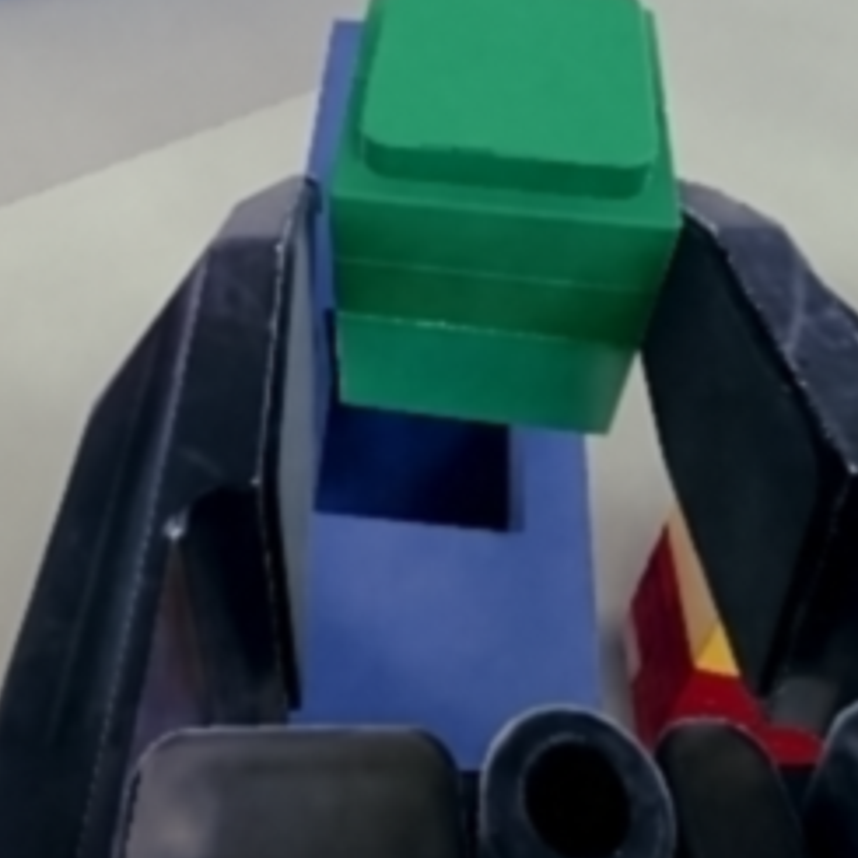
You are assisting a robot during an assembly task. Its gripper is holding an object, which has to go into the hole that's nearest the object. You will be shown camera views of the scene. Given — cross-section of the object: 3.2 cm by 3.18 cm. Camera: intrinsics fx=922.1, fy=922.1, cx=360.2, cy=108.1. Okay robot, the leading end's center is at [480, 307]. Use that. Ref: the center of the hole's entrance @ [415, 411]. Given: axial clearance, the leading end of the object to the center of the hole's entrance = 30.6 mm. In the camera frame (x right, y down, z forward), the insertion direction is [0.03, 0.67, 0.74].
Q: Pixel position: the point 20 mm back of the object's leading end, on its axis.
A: [492, 208]
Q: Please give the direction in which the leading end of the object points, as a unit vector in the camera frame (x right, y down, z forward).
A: [0.02, 0.72, 0.69]
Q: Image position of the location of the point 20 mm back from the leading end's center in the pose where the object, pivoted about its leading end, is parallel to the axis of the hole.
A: [491, 218]
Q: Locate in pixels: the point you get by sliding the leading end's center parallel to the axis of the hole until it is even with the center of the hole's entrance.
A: [467, 407]
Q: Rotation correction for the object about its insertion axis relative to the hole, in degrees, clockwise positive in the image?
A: -2
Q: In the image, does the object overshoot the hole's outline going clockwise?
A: Yes.
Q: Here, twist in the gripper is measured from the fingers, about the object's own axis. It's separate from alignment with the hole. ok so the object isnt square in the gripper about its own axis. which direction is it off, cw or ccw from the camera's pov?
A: cw
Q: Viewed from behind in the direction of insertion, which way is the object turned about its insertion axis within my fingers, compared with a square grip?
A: Clockwise
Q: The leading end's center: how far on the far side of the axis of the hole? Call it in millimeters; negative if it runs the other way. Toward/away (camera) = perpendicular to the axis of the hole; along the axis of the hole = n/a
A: +1
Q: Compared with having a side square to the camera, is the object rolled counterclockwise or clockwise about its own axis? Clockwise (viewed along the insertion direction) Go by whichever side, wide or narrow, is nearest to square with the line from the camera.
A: Counterclockwise
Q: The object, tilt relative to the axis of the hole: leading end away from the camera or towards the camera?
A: Towards
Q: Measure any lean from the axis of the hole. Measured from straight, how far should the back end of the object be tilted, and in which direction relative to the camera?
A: 4°, toward the camera
